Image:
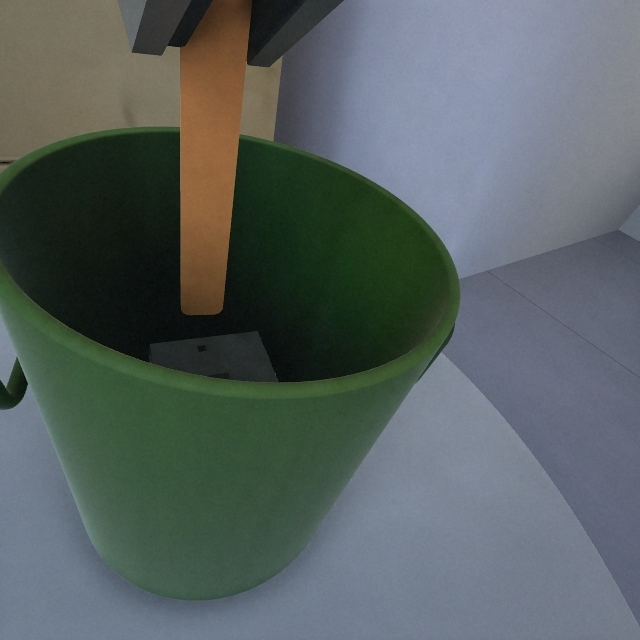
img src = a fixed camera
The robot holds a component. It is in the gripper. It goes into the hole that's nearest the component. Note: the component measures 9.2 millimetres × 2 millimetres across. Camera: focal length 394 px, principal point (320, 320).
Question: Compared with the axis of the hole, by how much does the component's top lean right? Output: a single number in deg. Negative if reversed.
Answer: -1
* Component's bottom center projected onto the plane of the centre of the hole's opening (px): (197, 378)
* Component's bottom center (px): (201, 311)
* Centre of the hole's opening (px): (210, 380)
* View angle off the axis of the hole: 38°
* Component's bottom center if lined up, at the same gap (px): (217, 314)

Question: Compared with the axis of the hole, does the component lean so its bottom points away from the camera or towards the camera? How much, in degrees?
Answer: 1° away

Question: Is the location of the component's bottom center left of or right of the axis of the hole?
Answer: Left

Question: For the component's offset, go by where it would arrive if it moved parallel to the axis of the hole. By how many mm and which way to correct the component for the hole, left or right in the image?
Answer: 3.7 mm right
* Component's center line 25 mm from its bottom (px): (206, 217)
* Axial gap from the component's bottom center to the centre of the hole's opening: 25.1 mm
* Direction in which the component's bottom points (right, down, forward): [-0.23, 0.71, 0.66]
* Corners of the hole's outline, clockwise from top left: (190, 378), (228, 372), (231, 381), (192, 388)
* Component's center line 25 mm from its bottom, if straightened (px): (208, 217)
